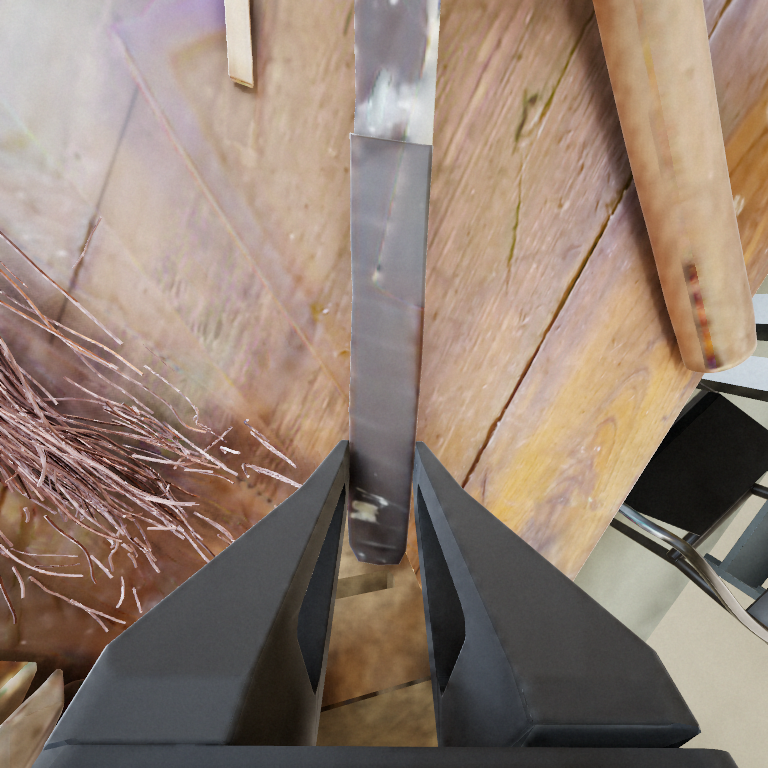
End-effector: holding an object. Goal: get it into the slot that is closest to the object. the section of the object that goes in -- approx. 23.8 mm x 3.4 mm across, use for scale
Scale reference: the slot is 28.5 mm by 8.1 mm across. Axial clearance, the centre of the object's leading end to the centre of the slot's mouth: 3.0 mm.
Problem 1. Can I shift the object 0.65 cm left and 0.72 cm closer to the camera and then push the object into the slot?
Not yet. Twist the object 23.9° counterclockwise, as seen from its back end. Then make that move, and guide it straight in.
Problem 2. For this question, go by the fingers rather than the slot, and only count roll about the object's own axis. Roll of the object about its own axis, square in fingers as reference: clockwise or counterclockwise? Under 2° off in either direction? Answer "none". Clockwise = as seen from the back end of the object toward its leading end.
Clockwise
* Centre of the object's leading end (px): (375, 562)
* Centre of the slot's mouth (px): (357, 584)
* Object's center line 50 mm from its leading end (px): (379, 447)
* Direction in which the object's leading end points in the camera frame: [-0.04, 0.97, 0.25]
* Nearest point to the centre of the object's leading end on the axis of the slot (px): (358, 578)
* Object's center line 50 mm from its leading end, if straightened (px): (380, 447)
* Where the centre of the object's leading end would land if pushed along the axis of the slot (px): (375, 568)
